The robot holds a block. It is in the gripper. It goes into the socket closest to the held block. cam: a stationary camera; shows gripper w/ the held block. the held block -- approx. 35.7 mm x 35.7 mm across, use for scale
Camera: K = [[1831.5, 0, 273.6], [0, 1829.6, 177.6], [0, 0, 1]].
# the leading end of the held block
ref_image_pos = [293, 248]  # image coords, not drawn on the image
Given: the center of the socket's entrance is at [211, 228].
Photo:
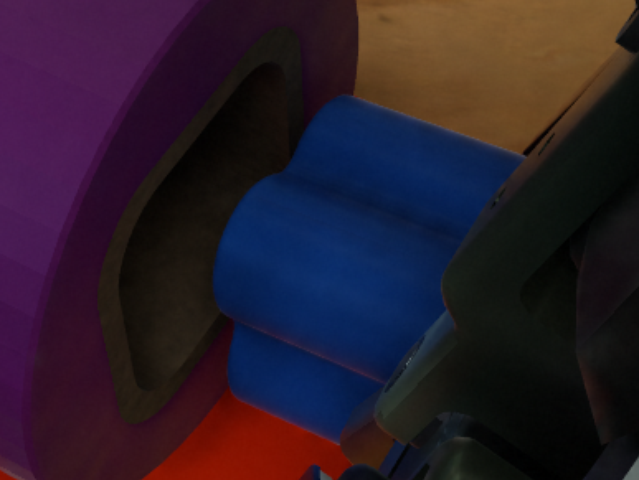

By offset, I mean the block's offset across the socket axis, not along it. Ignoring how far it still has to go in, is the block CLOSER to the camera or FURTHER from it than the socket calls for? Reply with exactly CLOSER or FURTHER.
FURTHER
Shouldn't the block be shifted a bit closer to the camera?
Yes
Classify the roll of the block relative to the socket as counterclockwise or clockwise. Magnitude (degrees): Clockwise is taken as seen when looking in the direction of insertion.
6° clockwise
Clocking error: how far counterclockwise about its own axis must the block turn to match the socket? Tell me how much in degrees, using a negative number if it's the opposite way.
+6
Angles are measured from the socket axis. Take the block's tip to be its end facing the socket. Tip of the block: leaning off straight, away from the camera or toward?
Away
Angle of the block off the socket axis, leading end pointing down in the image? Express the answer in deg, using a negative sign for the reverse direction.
+3
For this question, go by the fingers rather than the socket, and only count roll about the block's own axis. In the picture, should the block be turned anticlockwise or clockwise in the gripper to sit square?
anticlockwise
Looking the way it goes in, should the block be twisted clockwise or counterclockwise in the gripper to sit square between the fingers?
It should be twisted counterclockwise in the gripper.
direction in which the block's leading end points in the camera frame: [-0.84, -0.32, 0.44]
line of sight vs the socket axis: 69°
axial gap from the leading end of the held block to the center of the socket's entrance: 5.1 mm
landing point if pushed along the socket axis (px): [260, 232]
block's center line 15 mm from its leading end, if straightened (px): [394, 294]
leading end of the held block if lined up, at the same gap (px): [246, 245]
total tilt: 7°
